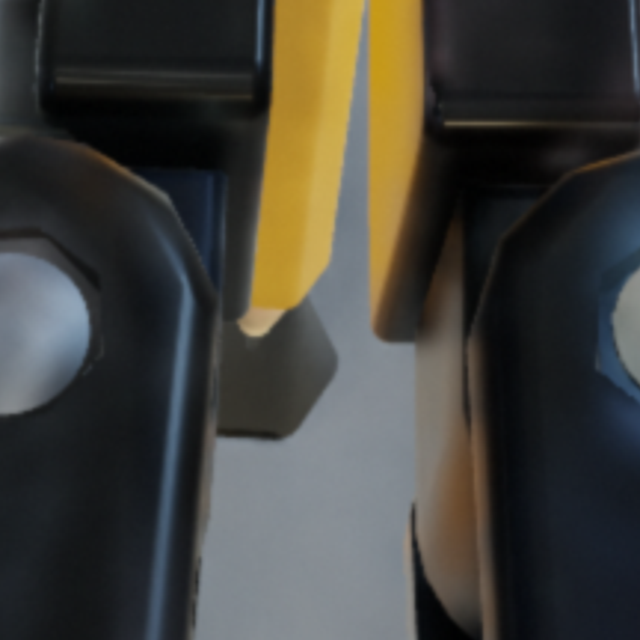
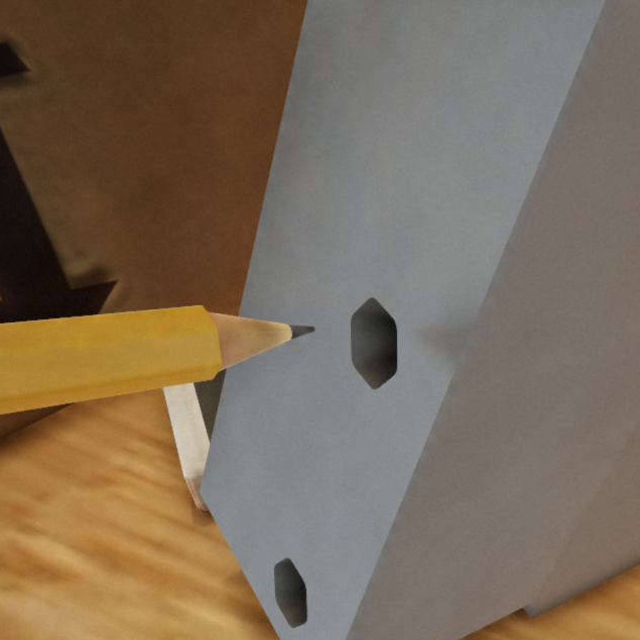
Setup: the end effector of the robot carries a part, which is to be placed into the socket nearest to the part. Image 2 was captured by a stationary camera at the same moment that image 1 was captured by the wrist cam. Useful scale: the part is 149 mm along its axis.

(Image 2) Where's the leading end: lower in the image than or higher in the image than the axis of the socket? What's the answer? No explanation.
Higher

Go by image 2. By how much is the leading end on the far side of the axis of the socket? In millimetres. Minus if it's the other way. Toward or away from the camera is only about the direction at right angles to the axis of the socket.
-1.7

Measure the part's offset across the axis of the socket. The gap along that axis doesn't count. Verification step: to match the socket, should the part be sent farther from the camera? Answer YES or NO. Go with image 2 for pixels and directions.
YES

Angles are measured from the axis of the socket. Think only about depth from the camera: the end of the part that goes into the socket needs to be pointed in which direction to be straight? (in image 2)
Away from the camera
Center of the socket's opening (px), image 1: (248,357)
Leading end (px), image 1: (252,347)
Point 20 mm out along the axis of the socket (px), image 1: (261,223)
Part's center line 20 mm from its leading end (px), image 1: (268,181)
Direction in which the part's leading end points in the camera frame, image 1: [-0.13, 0.63, 0.77]
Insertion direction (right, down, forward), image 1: [-0.13, 0.57, 0.81]
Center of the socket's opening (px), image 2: (373,344)
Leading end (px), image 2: (314,328)
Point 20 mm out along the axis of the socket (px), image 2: (207,358)
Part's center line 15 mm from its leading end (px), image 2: (173,346)
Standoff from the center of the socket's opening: 8.6 mm
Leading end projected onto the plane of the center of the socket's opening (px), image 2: (378,324)
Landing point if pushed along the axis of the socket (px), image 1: (247,400)
